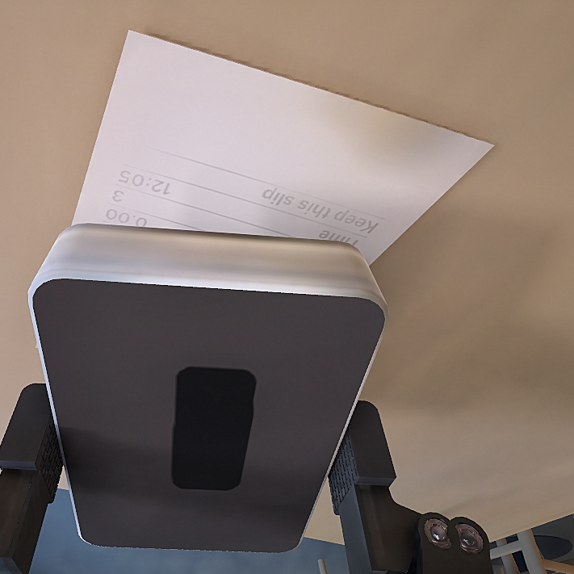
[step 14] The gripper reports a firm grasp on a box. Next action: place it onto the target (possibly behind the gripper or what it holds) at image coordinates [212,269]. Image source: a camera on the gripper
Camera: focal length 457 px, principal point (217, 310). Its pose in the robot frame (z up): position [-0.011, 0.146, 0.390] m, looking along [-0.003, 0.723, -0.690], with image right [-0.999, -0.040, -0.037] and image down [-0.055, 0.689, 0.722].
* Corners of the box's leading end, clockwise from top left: (51, 217), (372, 240), (289, 496), (93, 488)

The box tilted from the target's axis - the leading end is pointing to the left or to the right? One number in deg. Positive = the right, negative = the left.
-1.6

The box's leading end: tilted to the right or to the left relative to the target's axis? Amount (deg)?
Left, 1.6°

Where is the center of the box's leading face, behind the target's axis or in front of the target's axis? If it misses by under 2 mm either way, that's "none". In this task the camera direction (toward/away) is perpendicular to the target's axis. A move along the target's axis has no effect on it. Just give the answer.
Behind

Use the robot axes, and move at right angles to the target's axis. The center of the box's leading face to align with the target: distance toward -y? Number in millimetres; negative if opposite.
5.9
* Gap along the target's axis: 38.6 mm
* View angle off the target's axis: 41.3°

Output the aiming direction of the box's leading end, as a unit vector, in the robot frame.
[0.03, 0.15, -0.99]
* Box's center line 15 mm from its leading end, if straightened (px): (196, 450)
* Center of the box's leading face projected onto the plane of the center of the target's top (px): (209, 284)
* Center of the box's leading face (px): (201, 393)

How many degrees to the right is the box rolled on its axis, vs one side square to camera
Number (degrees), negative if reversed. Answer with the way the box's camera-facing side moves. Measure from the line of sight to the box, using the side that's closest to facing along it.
1.9
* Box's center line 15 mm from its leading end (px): (199, 445)

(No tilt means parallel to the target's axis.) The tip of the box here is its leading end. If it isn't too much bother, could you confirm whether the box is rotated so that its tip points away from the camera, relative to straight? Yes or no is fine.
Yes

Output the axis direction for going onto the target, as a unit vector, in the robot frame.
[0.00, 0.00, -1.00]
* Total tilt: 8.9°
